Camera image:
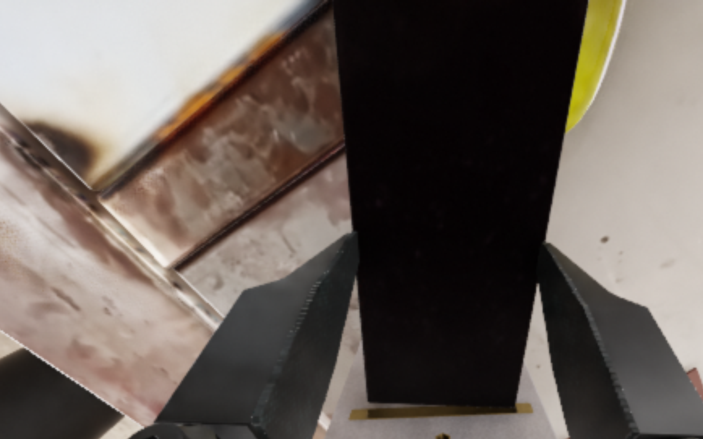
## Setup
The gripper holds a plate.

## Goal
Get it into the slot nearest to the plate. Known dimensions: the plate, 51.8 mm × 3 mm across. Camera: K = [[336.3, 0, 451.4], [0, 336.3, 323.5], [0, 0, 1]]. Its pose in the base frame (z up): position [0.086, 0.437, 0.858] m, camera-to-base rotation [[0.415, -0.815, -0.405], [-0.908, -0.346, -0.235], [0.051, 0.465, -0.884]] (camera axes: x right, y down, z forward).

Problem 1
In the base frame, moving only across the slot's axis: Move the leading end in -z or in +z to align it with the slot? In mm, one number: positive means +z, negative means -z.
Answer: +1
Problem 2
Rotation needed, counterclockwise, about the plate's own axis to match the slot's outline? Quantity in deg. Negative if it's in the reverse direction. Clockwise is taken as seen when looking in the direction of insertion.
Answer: +2.2
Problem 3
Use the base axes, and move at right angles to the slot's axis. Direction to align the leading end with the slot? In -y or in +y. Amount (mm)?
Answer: 0 mm
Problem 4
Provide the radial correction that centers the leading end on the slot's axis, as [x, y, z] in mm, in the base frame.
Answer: [0.0, 0.0, 0.9]
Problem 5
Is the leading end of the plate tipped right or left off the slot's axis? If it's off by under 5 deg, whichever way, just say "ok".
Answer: ok
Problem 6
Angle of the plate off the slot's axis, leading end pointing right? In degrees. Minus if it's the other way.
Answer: -3.3
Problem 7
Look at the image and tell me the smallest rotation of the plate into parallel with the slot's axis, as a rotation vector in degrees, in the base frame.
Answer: [0, 1, 3]
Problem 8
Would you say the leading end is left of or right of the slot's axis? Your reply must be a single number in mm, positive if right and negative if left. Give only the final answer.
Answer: 0
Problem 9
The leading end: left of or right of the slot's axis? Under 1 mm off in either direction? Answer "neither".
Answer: neither
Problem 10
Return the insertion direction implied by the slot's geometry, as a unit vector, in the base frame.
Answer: [-0.91, -0.42, 0.00]
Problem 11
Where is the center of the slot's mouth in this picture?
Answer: (442, 411)
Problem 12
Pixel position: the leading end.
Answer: (441, 403)
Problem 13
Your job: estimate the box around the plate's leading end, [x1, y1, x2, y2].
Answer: [367, 398, 515, 408]
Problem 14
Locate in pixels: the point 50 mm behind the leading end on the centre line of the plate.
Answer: (448, 267)
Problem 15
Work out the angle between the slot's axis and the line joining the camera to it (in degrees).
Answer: 47.7 deg
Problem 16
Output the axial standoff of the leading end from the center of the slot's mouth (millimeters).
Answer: 3 mm
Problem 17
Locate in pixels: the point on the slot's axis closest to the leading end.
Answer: (441, 405)
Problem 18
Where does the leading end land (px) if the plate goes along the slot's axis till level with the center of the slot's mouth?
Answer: (441, 409)
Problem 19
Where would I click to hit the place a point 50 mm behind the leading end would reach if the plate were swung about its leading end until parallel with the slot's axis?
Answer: (437, 267)
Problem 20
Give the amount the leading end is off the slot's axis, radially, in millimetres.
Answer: 1 mm
